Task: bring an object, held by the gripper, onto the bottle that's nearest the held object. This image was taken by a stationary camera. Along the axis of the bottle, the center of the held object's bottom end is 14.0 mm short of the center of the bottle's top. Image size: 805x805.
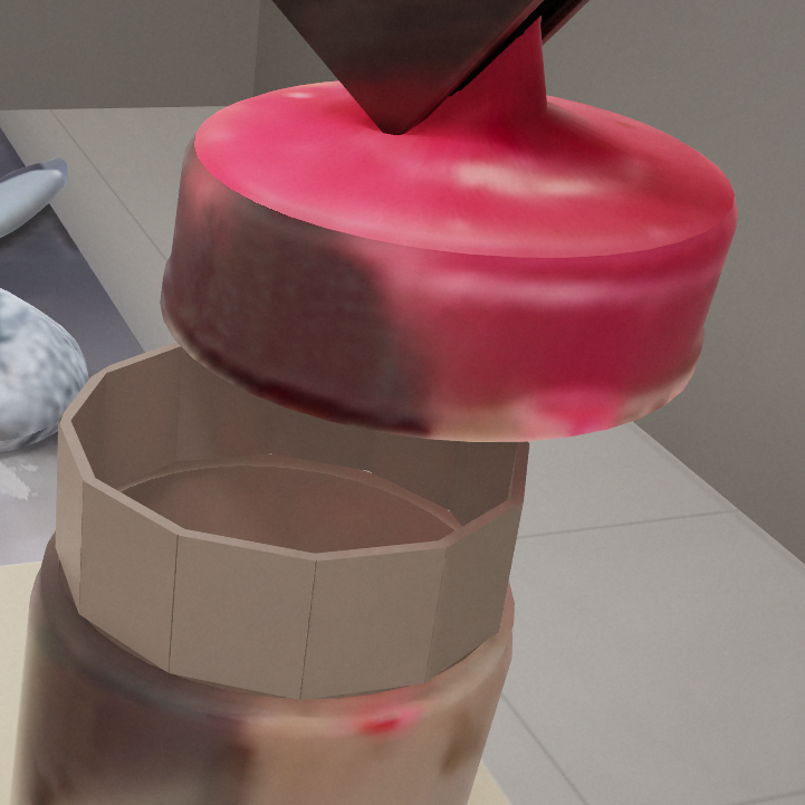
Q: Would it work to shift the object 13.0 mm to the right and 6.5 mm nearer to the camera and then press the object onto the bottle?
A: No. That move goes the wrong way. Shift the object 13.0 mm to the left and 6.5 mm nearer to the camera. Then push it straight on.
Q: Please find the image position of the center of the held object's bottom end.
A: (425, 312)
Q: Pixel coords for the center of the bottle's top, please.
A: (297, 431)
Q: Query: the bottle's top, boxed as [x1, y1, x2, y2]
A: [63, 336, 527, 557]
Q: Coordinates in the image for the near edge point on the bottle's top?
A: (272, 554)
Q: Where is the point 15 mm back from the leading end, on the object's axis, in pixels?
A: (441, 188)
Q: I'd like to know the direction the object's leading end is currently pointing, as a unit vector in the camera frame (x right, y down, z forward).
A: [-0.06, 0.88, 0.47]
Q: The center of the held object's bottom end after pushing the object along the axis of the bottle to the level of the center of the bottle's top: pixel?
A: (409, 419)
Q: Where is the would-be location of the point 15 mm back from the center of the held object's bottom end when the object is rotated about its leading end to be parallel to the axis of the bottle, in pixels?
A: (442, 187)
